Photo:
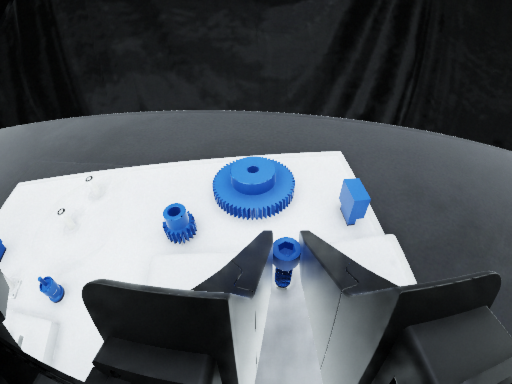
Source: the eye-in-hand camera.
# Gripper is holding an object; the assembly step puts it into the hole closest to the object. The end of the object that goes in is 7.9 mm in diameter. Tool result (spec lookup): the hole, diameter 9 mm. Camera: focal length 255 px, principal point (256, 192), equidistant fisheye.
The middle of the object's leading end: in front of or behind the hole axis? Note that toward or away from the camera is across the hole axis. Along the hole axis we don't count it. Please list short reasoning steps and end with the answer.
Leading end at (282, 280), hole at (282, 282)
Gap along the axis ≈ 5.7 mm
Pushed straight in, it lands at (281, 285)
Its miss has a component of 3.6 px toward the viewer
Scale that way ≈ 1.7 px/mm
Offset = 3.6 / 1.7 = 2.1 mm
Answer: in front
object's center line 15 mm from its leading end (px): (284, 264)
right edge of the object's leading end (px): (290, 281)
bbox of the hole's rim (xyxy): [273, 274, 291, 290]
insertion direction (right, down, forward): [0.03, 0.74, 0.68]
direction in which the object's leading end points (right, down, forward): [0.02, 0.75, 0.66]
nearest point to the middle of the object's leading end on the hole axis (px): (283, 277)
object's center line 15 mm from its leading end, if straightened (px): (284, 265)
